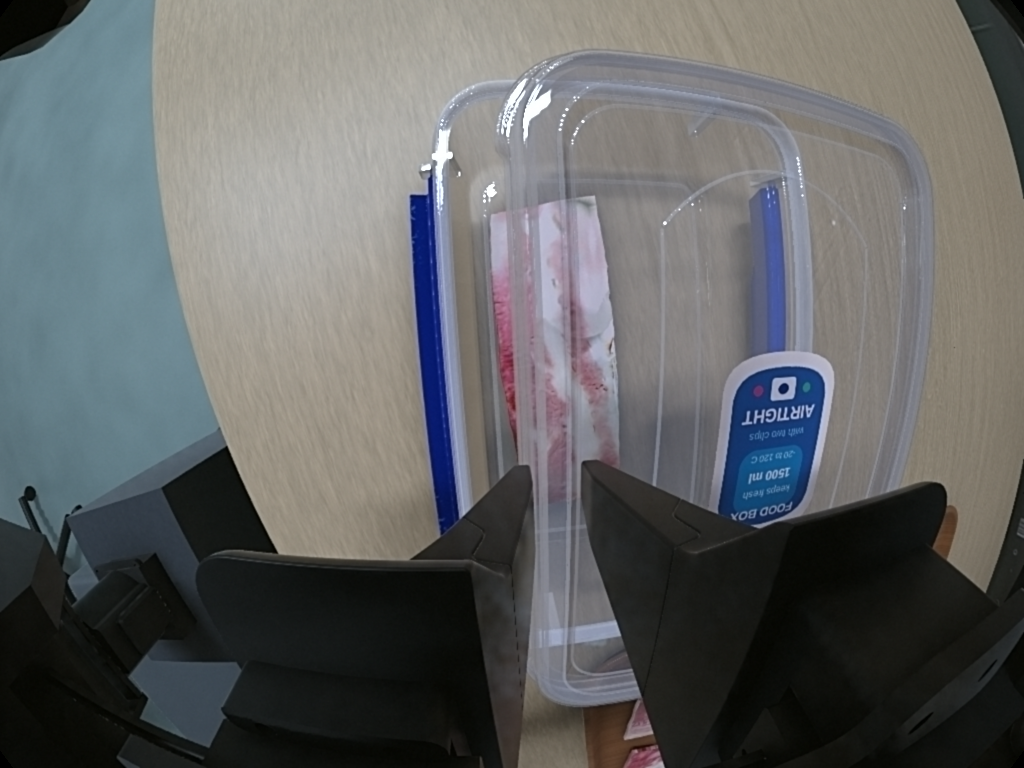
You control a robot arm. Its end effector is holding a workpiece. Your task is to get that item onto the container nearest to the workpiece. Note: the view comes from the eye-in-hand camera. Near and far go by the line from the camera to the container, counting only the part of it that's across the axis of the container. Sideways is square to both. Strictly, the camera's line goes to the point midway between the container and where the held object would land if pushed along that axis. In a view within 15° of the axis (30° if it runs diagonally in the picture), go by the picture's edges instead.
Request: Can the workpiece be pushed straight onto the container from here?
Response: Not yet. Swing the workpiece's tail end 5 deg up in the image, pivoting on its leading end. Shift the workpiece 25.0 mm towards the camera. Then slide it straight on.

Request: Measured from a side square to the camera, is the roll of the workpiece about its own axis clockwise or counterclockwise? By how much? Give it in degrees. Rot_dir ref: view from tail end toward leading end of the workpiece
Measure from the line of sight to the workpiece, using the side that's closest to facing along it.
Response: Counterclockwise, 34 deg

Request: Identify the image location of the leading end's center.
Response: (747, 435)

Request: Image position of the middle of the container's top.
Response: (661, 390)

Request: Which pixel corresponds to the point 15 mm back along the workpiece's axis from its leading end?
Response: (774, 454)

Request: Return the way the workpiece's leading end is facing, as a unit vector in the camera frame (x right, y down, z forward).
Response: [-0.03, -0.26, 0.96]

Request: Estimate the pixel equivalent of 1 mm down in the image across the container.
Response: 3.1

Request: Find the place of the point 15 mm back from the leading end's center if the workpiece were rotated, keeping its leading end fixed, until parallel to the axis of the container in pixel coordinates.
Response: (776, 450)

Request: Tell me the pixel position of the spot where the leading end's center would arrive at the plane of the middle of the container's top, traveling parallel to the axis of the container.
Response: (718, 419)
